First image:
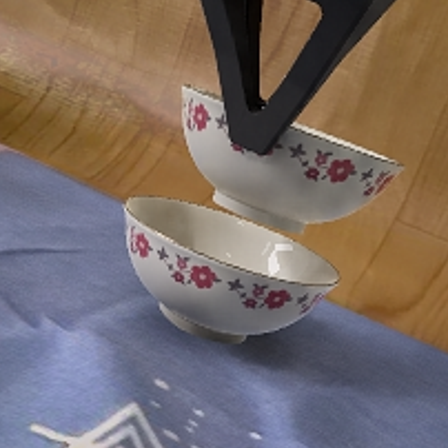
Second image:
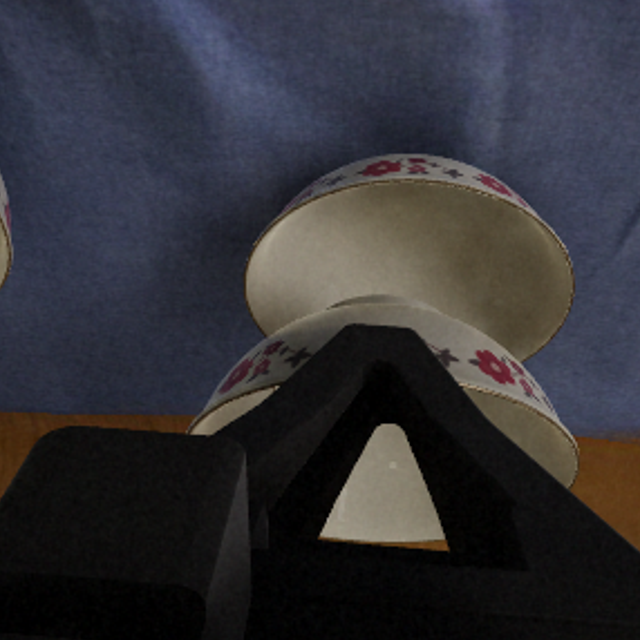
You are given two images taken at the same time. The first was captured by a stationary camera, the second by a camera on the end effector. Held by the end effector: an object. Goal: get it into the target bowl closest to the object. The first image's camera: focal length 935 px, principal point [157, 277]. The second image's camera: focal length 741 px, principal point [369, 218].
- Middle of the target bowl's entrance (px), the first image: [232, 237]
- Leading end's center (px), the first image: [257, 215]
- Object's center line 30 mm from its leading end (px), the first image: [285, 143]
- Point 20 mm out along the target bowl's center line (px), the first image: [249, 191]
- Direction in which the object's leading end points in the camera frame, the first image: [-0.34, 0.92, 0.22]
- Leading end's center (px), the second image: [382, 337]
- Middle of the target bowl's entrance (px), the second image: [407, 301]
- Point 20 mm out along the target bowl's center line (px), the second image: [407, 361]
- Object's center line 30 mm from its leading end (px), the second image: [380, 442]
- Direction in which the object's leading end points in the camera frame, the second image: [0.03, -0.74, 0.67]
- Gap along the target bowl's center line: 12.2 mm
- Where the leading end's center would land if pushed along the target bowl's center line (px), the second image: [383, 301]
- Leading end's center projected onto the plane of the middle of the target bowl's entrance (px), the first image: [247, 244]
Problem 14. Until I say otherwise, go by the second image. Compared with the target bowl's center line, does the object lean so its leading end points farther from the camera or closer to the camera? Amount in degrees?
Closer, 3°
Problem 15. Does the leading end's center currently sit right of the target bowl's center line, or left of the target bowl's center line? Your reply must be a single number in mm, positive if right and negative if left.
-6.5
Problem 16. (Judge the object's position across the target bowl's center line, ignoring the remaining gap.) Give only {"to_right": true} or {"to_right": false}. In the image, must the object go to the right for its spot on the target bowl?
{"to_right": true}
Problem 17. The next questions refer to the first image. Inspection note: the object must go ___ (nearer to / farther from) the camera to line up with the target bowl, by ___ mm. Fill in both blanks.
Farther from, 1.6 mm
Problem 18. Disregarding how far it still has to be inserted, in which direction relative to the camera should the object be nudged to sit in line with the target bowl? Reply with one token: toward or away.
away
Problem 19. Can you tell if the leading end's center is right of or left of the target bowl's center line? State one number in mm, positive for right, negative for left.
+6.3
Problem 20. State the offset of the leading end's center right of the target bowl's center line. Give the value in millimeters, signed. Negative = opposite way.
+6.3
